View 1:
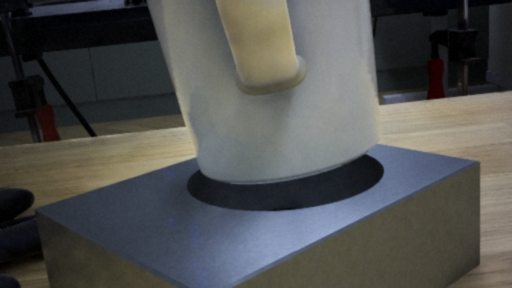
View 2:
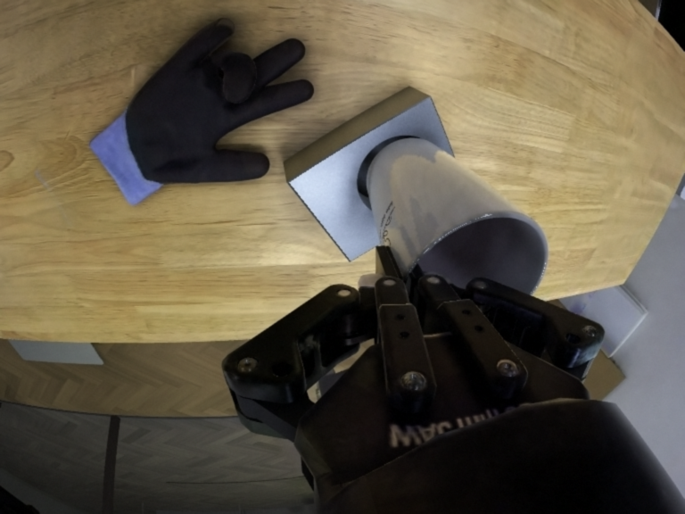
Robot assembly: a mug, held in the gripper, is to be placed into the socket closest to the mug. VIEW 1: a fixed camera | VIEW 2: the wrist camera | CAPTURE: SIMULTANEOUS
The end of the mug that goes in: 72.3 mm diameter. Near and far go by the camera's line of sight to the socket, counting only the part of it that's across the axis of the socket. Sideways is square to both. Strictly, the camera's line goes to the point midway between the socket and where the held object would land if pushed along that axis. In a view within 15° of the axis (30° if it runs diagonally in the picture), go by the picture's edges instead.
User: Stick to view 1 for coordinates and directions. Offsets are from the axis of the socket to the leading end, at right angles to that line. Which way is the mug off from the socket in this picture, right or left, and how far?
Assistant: Right, 3 mm
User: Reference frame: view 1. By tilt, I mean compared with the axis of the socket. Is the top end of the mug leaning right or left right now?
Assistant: Left
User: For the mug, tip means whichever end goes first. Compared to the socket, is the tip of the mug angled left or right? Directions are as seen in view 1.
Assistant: Right.
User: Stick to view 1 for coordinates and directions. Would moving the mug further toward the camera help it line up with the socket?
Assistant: Yes
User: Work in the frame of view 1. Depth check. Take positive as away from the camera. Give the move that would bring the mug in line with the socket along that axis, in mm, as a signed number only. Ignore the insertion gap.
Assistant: -4
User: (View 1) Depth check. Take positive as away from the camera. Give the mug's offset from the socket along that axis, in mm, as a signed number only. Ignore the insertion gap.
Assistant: +4
